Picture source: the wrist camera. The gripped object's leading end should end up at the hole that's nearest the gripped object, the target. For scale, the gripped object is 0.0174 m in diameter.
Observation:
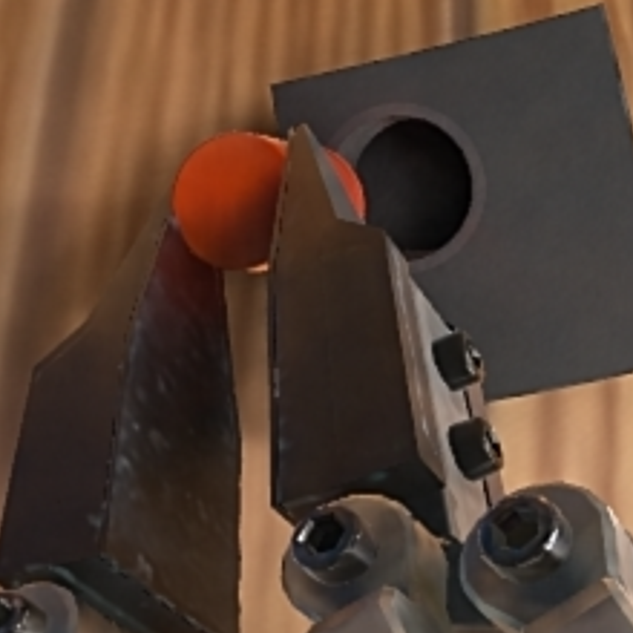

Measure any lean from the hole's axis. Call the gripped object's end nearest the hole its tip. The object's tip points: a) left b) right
b
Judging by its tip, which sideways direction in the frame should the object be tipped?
Left
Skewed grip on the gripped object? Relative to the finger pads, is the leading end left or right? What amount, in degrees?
0°
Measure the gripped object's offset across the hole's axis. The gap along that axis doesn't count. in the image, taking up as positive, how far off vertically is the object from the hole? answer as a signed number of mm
-3 mm
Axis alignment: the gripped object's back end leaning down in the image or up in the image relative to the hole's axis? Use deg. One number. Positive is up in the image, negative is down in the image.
5
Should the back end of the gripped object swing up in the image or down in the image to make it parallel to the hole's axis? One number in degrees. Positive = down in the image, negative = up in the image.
5
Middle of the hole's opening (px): [398, 188]
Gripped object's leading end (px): [302, 207]
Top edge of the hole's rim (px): [397, 115]
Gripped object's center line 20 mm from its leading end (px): [246, 202]
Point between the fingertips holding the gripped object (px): [252, 161]
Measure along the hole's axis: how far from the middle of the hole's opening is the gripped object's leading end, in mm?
Can't tell exactly from nearly end-on: about 0 to 13 mm. A look from the side would settle it.
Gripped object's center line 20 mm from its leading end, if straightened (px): [251, 217]
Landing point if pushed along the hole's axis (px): [304, 207]
